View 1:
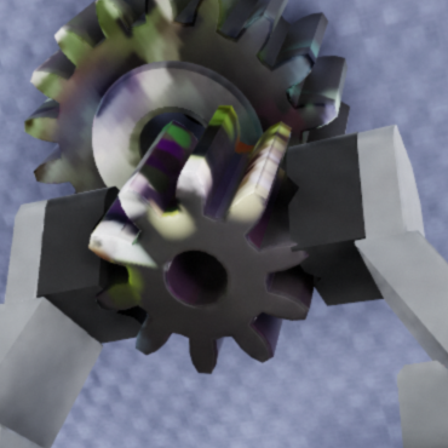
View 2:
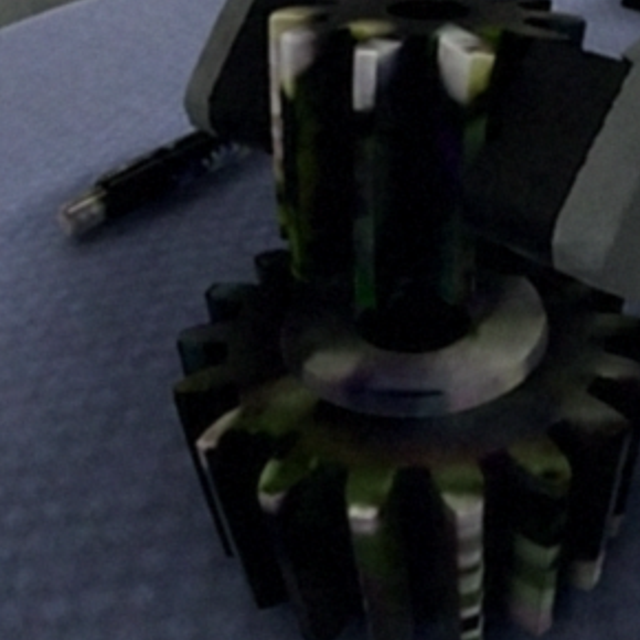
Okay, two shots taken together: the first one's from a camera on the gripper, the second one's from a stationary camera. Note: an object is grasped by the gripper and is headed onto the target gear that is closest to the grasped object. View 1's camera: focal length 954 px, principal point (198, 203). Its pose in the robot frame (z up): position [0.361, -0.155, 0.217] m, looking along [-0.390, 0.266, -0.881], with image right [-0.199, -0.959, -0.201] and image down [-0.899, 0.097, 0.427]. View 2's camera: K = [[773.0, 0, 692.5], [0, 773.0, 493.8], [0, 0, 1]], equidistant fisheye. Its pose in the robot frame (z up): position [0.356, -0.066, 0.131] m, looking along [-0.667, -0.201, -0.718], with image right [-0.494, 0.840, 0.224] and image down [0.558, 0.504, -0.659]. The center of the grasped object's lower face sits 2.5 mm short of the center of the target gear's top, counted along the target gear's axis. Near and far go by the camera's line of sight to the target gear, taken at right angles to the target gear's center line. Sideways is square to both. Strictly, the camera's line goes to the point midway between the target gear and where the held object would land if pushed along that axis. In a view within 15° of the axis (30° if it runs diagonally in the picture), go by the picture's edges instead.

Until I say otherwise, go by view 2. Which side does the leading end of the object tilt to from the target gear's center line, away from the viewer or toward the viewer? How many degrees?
1° away
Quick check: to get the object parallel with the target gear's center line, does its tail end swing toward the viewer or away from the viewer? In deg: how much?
1° away
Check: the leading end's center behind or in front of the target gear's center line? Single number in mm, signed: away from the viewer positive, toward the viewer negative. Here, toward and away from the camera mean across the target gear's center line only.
11.1
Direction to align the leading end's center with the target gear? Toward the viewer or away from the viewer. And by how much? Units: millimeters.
11.1 mm toward
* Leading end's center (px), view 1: (231, 197)
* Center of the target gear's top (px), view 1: (174, 150)
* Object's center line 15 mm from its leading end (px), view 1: (211, 243)
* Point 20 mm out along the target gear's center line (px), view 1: (141, 206)
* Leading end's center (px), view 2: (416, 232)
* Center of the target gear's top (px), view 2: (414, 309)
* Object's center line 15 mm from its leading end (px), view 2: (421, 104)
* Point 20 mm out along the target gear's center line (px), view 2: (419, 121)
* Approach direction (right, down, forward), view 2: [-0.22, 0.66, 0.72]
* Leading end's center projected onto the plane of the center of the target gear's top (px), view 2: (415, 251)
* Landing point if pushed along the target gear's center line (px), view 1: (234, 191)
